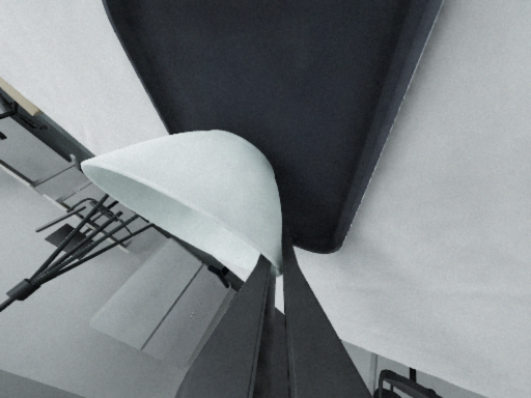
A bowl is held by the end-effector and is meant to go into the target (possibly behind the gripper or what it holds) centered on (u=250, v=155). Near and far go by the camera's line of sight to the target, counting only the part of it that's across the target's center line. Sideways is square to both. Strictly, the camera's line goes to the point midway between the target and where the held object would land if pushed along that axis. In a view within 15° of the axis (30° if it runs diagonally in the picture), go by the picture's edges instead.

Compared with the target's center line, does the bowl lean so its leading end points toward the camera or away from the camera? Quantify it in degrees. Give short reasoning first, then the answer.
Leading end at (236, 166)
50 mm back along its center line: (198, 224)
If it were straight, that would be at (189, 215)
The difference has a component of 2.9 px away from the camera
At about 0.52 px/mm, that's 2.9 / 0.52 = 5.6 mm
Its back end leans asin(5.6 / 50) = 6° that way, so its leading end points toward the camera
Answer: Toward, 6°
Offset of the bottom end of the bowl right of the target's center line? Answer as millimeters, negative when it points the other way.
-2.2
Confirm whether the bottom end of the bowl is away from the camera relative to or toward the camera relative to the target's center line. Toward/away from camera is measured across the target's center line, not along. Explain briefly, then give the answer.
Leading end at (236, 166), target at (250, 155)
Gap along the axis ≈ 6.9 mm
Pushed straight in, it lands at (241, 160)
Its miss has a component of 10.4 px away from the camera
Scale that way ≈ 0.9 px/mm
Offset = 10.4 / 0.9 = 11.6 mm
Answer: Away
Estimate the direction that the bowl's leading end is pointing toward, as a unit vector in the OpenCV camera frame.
[0.39, -0.80, 0.45]
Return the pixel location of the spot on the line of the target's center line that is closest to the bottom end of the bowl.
(245, 160)
